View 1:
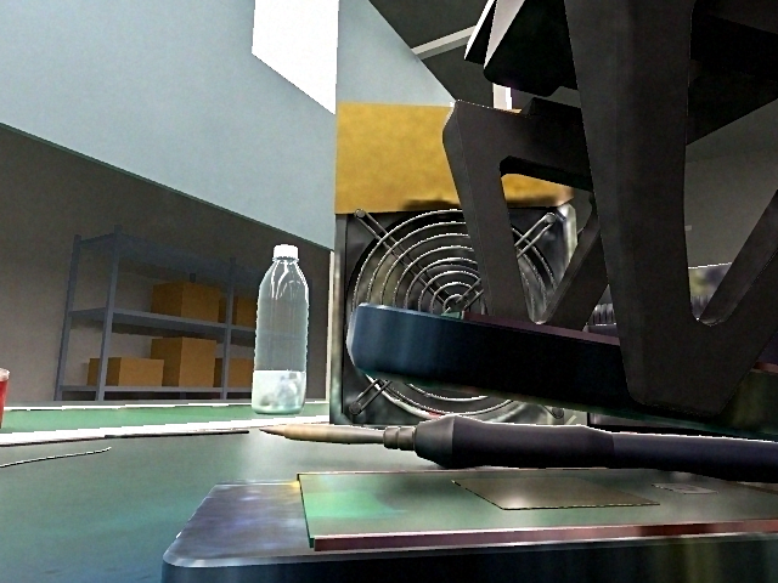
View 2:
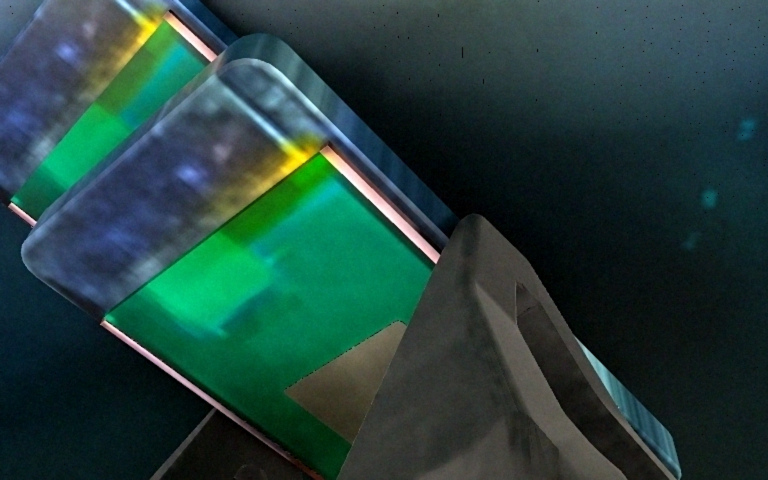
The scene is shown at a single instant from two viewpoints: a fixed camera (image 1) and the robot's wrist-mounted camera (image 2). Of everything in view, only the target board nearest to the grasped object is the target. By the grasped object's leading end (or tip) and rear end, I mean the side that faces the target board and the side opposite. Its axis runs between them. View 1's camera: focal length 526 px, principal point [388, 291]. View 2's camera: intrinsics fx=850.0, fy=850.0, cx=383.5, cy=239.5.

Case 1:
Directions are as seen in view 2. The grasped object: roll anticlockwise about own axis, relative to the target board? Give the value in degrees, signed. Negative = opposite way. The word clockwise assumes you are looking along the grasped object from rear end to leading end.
-5
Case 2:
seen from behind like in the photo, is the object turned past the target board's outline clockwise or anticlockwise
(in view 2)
clockwise
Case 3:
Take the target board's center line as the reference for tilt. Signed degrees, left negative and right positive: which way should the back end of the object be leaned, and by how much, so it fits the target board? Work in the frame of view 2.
-3°
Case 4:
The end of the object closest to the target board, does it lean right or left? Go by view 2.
It leans left.
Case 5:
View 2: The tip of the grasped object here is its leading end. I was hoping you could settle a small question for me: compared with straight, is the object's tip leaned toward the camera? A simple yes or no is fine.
Yes
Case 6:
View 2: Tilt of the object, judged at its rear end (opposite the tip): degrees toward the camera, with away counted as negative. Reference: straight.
-10°
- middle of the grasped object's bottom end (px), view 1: [595, 404]
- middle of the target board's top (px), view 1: [535, 489]
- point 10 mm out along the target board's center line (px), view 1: [533, 432]
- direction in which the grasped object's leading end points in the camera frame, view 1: [-0.16, 0.98, -0.08]
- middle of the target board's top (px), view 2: [257, 261]
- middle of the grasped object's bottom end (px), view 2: [381, 329]
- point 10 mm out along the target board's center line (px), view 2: [246, 287]
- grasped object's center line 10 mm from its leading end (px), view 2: [378, 370]
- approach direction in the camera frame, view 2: [0.06, -0.45, 0.89]
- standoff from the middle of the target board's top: 14.9 mm
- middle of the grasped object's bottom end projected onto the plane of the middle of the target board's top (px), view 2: [386, 288]
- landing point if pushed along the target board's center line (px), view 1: [599, 475]
